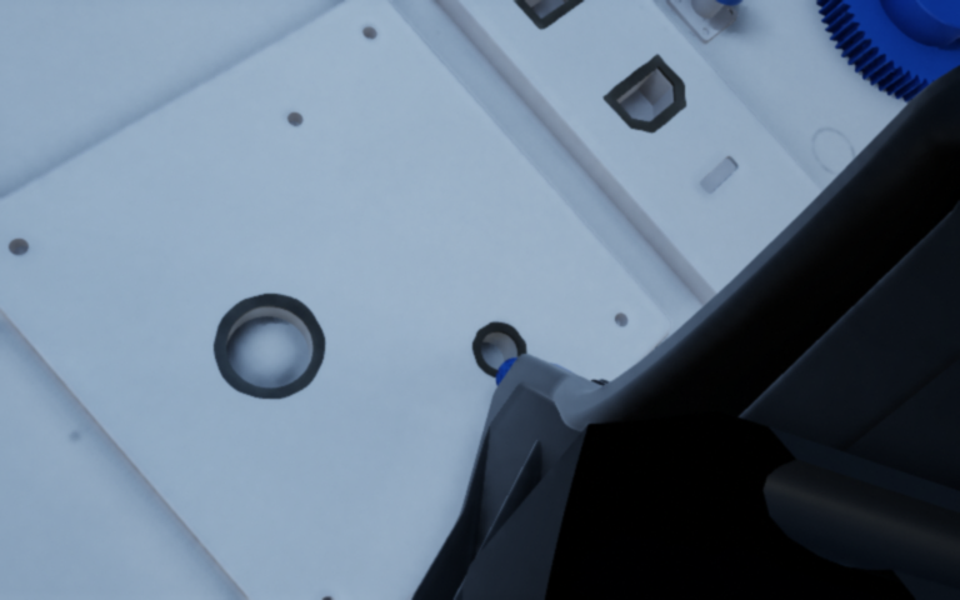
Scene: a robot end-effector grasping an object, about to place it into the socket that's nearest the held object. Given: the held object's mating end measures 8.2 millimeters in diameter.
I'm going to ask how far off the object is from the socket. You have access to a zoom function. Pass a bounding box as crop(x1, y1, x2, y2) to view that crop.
crop(420, 310, 630, 520)
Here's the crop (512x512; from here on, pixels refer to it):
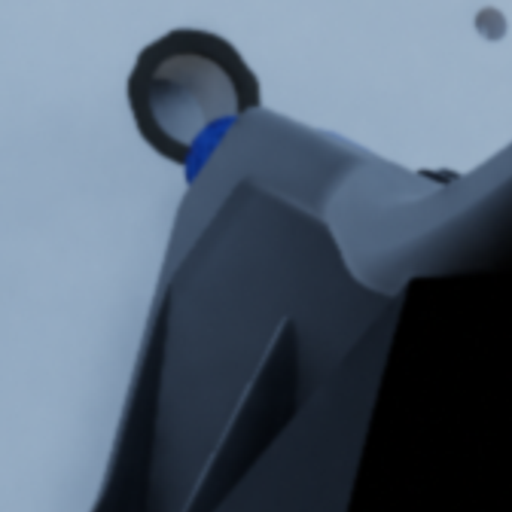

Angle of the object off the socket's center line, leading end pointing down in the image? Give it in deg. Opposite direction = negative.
-22.6

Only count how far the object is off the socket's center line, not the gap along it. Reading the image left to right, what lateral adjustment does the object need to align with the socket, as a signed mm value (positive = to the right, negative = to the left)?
+1.5 mm

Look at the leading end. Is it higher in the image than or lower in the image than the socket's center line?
Lower

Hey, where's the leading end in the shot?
(230, 163)

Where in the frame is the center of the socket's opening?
(195, 98)

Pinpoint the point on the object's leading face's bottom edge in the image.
(226, 212)

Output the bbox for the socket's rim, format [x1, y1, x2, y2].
[148, 51, 240, 146]

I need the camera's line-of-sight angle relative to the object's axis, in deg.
18.4 degrees

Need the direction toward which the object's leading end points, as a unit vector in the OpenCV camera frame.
[-0.22, -0.09, 0.97]

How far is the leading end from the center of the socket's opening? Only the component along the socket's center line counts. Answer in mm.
13.0 mm

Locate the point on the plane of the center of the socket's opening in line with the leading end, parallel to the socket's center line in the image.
(180, 193)
